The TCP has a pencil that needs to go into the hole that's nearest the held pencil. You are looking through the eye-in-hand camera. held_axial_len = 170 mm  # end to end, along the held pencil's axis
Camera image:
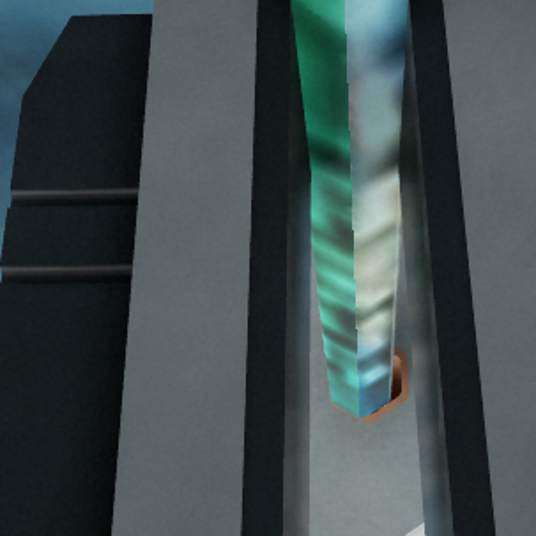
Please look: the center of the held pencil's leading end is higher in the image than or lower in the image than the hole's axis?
Lower
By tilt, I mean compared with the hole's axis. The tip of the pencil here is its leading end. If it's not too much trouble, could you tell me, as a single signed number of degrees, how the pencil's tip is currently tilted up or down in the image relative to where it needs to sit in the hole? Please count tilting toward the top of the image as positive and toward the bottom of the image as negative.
+7.3°
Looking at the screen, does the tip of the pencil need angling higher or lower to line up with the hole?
Lower
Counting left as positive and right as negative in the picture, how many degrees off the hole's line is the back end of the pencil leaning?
-14.6°
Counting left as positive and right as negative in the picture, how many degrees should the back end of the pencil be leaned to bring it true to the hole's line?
14.6°
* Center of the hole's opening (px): [369, 379]
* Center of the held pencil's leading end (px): [360, 385]
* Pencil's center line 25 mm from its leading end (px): [358, 326]
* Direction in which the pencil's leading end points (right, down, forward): [0.03, 0.37, 0.93]
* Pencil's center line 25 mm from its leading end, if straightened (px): [293, 299]
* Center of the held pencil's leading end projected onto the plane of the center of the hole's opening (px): [368, 395]
